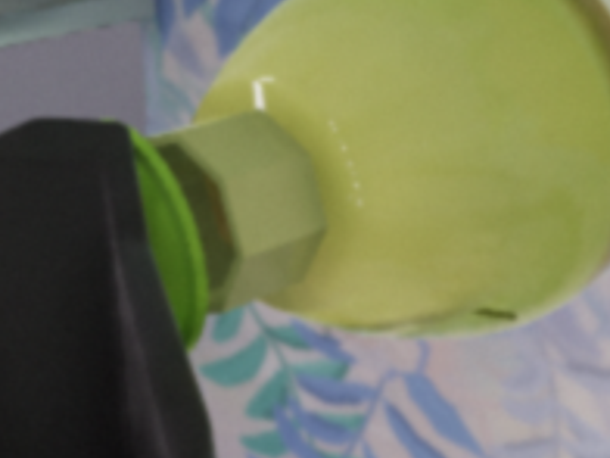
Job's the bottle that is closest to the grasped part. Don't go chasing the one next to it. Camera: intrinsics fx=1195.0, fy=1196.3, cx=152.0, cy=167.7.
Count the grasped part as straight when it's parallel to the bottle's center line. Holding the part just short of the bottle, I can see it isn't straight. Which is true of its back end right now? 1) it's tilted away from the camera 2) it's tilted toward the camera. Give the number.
1
